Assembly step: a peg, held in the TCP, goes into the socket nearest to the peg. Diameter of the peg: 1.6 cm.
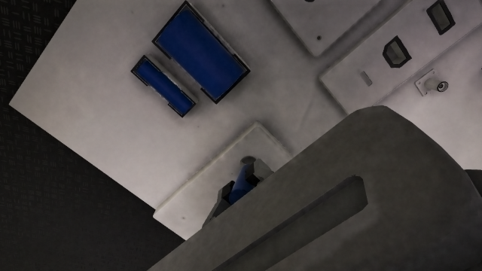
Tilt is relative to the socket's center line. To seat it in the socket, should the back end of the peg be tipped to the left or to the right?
right
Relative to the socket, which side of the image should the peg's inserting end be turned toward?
Left
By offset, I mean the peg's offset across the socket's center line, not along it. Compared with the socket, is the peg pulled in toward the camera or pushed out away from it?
Pushed out
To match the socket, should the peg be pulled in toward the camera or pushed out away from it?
Pulled in
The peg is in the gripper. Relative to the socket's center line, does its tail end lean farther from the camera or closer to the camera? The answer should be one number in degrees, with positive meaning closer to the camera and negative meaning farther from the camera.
10
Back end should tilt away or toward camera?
away
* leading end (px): x=249, y=172
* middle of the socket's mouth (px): x=248, y=164
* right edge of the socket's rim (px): x=257, y=163
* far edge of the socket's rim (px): x=249, y=171
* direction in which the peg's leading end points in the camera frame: [0.17, -0.23, 0.96]
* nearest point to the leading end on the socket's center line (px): x=249, y=170
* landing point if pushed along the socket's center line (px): x=249, y=165
